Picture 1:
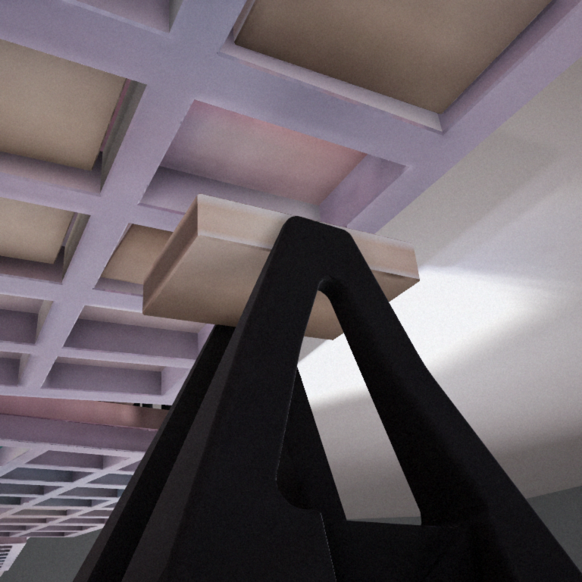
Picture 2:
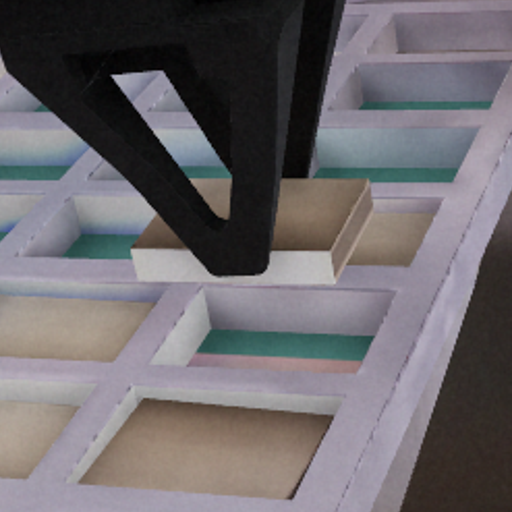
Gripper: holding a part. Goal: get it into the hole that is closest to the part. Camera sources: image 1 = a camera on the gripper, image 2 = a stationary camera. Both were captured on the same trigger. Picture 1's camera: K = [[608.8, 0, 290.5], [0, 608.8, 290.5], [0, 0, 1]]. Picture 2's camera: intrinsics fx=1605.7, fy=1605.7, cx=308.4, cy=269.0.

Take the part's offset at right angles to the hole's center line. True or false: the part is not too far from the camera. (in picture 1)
True
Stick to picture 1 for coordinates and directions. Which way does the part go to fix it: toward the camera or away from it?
Away from the camera, 2 mm.
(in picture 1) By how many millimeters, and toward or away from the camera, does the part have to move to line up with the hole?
2 mm away from the camera.
